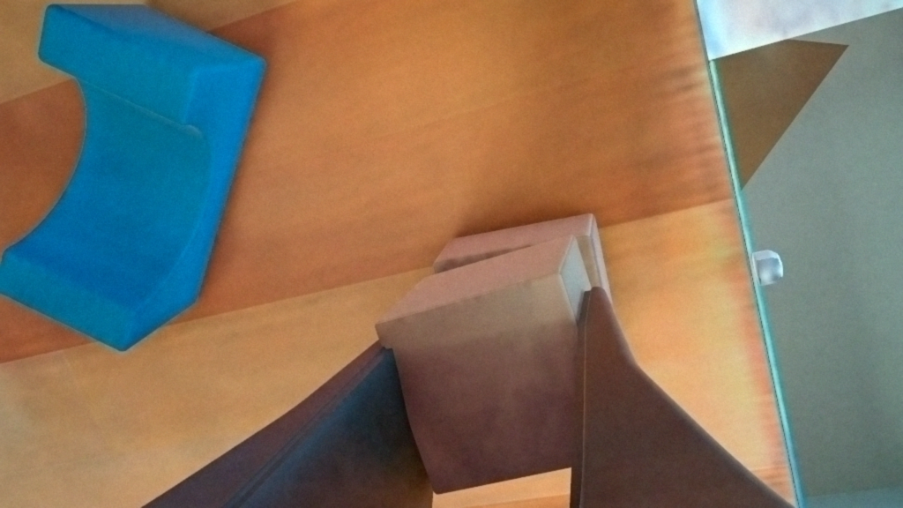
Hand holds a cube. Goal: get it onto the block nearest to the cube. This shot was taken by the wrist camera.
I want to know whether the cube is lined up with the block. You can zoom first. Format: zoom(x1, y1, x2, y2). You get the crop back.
zoom(270, 90, 660, 480)
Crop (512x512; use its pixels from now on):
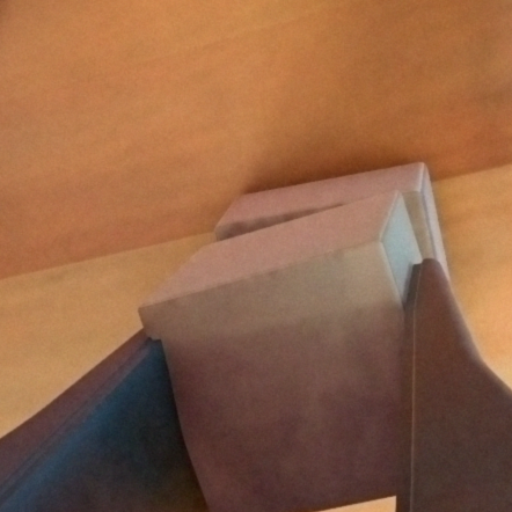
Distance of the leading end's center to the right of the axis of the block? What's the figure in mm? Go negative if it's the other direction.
-0.4
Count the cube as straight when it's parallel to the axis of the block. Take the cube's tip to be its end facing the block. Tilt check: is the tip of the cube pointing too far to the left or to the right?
right
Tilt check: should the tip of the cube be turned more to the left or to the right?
left
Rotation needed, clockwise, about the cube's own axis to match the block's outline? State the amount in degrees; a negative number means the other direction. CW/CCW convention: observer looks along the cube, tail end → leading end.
6
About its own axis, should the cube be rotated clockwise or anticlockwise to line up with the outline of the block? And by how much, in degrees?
6° clockwise
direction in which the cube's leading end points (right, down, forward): [0.22, -0.21, 0.95]
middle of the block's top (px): (336, 302)
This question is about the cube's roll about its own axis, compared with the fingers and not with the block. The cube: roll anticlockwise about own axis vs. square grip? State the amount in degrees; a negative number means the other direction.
6
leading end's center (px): (329, 315)
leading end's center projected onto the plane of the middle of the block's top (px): (332, 303)
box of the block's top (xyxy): [210, 187, 462, 405]
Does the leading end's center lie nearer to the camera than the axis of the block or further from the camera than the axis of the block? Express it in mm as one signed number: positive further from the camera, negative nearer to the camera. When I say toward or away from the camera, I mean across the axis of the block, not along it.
0.3
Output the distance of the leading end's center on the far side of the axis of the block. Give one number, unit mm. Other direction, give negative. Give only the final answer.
0.3
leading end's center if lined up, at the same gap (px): (332, 314)
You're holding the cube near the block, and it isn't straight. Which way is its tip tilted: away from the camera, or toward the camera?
away
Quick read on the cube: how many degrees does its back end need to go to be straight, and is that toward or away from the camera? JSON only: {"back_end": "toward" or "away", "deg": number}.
{"back_end": "away", "deg": 5}
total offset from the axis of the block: 0.5 mm
